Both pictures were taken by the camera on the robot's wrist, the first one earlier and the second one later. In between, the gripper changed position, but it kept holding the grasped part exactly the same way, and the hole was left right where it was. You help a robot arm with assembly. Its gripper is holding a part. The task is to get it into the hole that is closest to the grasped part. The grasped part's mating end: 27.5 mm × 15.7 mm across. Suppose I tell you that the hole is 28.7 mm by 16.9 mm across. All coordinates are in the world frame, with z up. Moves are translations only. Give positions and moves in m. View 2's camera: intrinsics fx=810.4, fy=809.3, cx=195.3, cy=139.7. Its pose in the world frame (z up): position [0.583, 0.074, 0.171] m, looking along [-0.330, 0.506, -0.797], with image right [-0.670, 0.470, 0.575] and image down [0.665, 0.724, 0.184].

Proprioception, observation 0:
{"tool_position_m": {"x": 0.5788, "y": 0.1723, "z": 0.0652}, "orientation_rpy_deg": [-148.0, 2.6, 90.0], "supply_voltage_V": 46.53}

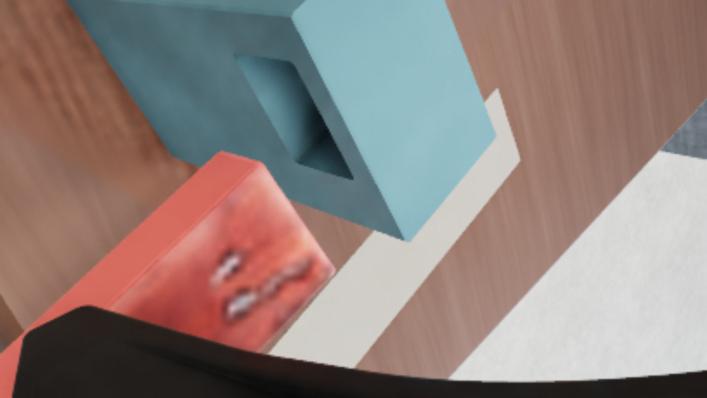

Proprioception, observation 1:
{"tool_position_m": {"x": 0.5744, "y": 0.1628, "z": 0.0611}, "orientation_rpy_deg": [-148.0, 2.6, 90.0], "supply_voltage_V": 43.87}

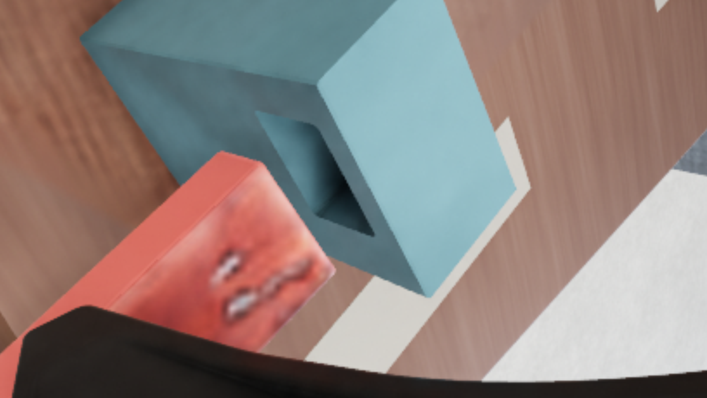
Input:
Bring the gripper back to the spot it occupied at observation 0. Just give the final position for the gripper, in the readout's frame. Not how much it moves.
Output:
{"x": 0.5788, "y": 0.1723, "z": 0.0652}
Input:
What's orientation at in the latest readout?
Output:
[-148.0, 2.6, 90.0]
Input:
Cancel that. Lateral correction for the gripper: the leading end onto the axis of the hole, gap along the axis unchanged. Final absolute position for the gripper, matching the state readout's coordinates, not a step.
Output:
{"x": 0.5744, "y": 0.1619, "z": 0.0629}
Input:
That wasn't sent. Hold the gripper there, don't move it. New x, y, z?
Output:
{"x": 0.5744, "y": 0.1628, "z": 0.0611}
